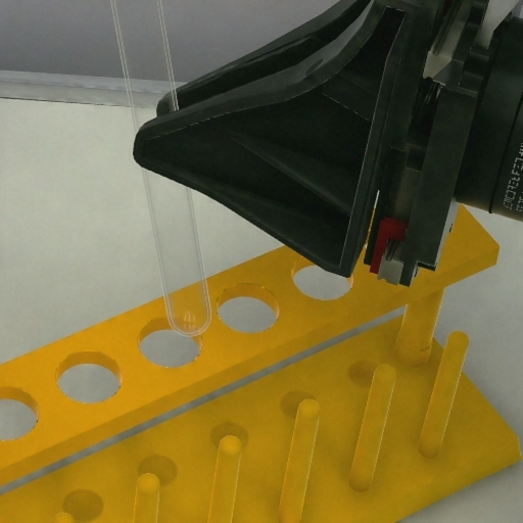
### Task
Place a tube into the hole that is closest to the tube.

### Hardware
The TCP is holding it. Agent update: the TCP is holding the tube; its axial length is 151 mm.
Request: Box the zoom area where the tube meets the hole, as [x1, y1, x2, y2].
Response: [60, 160, 320, 420]
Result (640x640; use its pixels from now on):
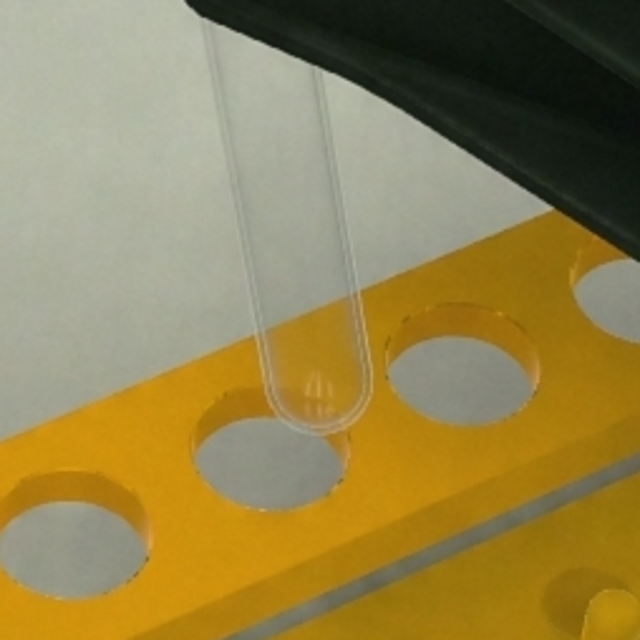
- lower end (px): (326, 422)

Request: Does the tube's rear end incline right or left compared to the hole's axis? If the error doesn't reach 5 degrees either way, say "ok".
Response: left

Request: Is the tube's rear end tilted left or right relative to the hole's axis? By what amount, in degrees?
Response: left, 12 degrees
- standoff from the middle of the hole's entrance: 9.8 mm
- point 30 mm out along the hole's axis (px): (284, 308)

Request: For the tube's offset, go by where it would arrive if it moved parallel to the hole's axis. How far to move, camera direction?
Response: 2.7 mm away from the camera.

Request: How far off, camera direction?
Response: 2.7 mm too close to the camera.

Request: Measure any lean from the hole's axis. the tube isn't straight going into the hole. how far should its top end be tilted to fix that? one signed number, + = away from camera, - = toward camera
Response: -11°

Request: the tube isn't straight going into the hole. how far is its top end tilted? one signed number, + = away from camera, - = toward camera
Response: +11°
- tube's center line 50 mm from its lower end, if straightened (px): (352, 182)
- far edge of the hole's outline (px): (277, 385)

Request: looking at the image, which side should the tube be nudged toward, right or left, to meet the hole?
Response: left
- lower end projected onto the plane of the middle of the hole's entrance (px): (321, 466)
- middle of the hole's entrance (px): (270, 446)
